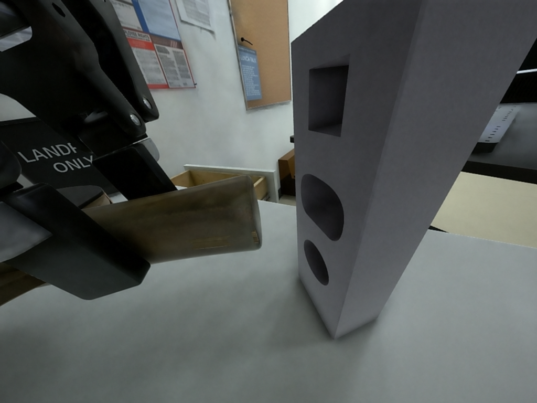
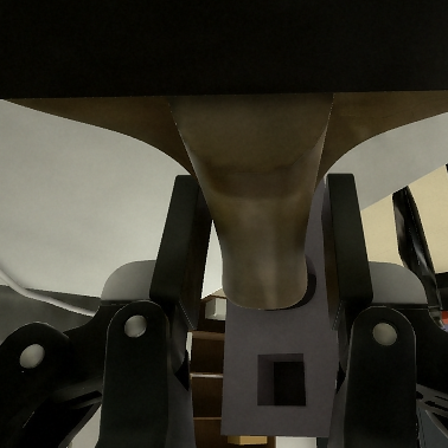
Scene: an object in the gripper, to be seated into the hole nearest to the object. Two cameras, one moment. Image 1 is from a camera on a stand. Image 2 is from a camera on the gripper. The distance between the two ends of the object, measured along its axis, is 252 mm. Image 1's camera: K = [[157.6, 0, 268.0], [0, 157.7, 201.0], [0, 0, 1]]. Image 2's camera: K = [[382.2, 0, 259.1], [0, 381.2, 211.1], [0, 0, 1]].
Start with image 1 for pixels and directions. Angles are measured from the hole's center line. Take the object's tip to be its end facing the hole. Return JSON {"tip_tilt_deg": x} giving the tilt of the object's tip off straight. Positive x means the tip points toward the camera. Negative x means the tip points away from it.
{"tip_tilt_deg": 11.5}
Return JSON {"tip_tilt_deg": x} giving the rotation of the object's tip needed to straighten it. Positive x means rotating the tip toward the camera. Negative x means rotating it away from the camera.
{"tip_tilt_deg": -11.5}
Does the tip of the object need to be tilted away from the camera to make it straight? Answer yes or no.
yes
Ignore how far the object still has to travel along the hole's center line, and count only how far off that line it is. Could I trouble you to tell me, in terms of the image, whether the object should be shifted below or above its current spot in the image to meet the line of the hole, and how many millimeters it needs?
Below, 6.6 mm
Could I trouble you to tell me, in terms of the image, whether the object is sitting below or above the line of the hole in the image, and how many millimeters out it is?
Above, 6.6 mm
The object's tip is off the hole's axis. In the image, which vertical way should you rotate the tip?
Up
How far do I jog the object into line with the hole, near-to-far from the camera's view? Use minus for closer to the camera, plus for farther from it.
+4.6 mm
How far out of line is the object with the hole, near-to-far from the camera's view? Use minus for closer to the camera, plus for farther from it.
-4.6 mm
